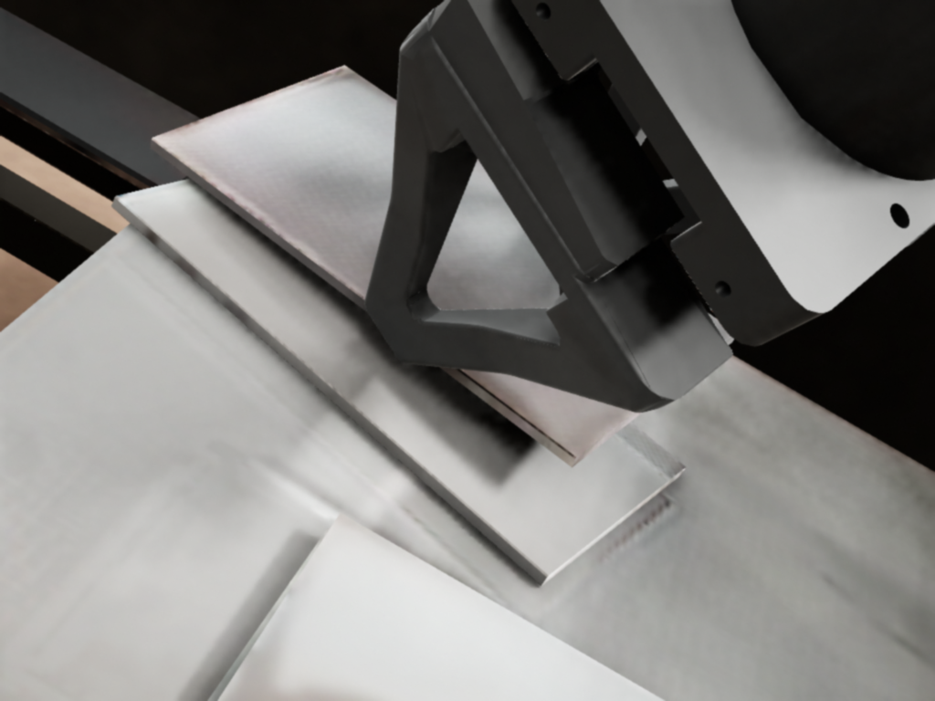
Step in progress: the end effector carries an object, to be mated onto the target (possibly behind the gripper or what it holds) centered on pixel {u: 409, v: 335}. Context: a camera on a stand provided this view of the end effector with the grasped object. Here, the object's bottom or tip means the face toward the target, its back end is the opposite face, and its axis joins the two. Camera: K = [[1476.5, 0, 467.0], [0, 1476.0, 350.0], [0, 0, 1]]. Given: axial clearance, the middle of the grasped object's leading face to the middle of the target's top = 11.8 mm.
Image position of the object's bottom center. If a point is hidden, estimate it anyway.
(442, 245)
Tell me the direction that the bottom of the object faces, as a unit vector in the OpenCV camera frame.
[-0.25, 0.73, 0.63]
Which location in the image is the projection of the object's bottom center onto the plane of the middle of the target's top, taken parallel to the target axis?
(419, 288)
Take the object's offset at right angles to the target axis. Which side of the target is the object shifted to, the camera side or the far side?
The far side, 18.8 mm.
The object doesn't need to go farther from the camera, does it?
No, it doesn't.
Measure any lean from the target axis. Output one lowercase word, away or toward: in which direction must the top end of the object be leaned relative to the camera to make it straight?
away
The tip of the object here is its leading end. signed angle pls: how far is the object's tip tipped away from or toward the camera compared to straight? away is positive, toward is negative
+9°
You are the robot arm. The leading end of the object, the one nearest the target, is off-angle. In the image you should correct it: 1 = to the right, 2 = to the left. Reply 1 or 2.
2
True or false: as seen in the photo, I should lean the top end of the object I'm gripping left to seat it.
False
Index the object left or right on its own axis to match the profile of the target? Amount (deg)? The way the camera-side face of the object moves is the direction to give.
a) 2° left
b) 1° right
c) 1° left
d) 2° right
d
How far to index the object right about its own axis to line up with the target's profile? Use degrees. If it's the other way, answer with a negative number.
+2
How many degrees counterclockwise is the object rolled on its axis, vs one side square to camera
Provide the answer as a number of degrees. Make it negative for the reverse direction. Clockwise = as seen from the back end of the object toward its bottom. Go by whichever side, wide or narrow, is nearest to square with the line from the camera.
-30
